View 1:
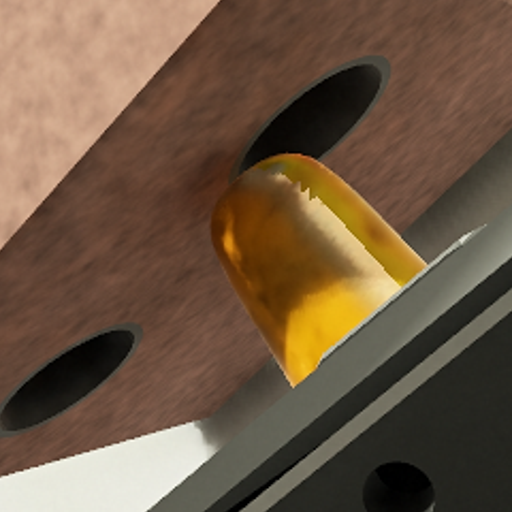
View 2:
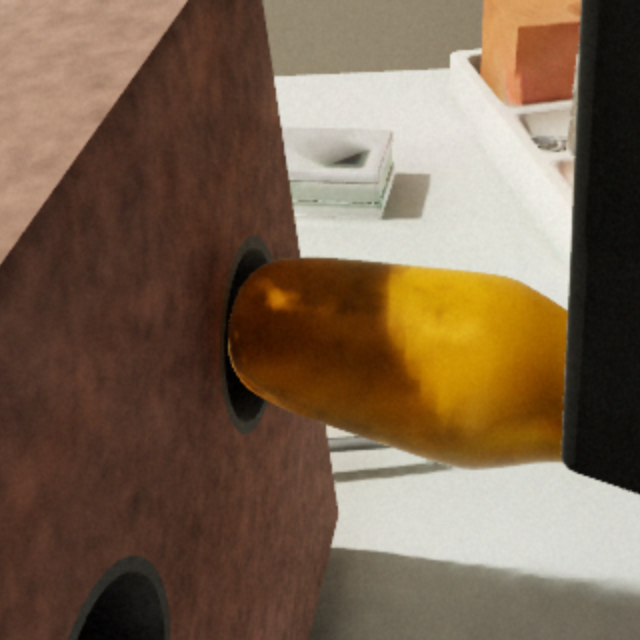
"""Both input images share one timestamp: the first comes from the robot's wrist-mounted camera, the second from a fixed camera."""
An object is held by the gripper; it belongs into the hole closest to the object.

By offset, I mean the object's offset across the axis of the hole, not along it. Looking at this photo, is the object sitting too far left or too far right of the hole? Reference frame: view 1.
It's sitting too far left.

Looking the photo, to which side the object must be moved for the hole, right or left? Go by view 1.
Right

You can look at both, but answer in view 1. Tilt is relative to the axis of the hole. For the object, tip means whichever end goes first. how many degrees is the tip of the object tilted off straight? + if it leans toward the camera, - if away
+9°

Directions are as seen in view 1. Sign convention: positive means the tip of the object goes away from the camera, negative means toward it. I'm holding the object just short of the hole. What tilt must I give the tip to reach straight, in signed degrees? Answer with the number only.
9

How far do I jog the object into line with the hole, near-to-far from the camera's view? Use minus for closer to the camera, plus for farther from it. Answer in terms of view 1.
+7 mm
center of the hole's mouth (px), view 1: (310, 129)
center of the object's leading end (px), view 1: (244, 177)
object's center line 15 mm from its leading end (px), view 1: (312, 262)
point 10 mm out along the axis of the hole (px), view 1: (353, 181)
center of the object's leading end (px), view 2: (236, 319)
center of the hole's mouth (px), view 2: (252, 336)
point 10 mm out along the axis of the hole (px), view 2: (318, 341)
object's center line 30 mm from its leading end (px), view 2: (457, 368)
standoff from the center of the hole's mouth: 2 mm
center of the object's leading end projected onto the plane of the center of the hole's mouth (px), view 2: (224, 318)
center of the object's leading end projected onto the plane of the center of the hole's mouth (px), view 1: (236, 167)

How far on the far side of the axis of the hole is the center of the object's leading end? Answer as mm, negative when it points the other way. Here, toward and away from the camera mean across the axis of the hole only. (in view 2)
-13

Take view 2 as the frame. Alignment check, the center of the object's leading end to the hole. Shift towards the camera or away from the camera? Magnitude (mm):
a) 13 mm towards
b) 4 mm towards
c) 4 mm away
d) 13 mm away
d
